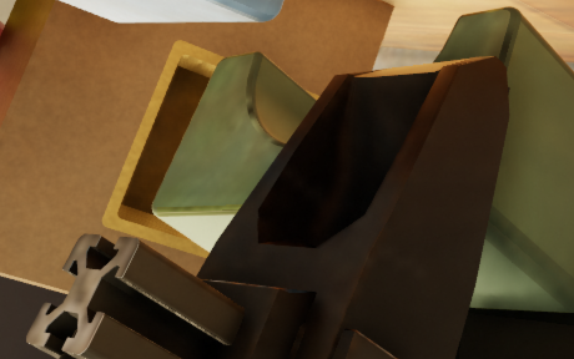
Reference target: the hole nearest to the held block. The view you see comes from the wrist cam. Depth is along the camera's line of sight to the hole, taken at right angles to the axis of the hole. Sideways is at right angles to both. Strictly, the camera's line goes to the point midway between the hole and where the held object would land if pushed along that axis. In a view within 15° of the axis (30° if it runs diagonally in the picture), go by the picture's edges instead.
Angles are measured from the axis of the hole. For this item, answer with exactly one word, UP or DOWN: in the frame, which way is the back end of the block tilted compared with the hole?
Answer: UP
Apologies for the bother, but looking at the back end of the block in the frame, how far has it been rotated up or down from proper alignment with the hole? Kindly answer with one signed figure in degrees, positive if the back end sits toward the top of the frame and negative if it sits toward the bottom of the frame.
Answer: +15°
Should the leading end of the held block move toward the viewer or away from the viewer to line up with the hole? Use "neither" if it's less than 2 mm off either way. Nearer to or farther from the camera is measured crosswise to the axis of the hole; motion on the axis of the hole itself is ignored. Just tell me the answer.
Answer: Away
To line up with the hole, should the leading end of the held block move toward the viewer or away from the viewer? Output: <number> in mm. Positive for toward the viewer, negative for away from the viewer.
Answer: -6.8
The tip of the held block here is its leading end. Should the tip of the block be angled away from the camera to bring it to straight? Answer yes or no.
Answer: yes
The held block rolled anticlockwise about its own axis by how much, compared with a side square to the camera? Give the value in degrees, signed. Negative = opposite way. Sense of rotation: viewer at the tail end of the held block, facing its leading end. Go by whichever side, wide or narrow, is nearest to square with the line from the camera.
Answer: -32
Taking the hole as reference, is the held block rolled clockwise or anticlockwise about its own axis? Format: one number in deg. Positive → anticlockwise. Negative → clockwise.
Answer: -12
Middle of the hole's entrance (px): x=226, y=160
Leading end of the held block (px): x=244, y=177
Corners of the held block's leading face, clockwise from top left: x=217, y=56, x=327, y=147, x=271, y=298, x=144, y=212
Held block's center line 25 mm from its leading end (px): x=355, y=169
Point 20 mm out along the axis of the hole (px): x=264, y=173
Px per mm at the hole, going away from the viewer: 4.8
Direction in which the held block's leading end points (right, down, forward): [-0.75, 0.18, 0.64]
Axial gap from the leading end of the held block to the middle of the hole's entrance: 28.6 mm
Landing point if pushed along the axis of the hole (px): x=192, y=157
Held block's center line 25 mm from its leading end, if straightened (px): x=305, y=199
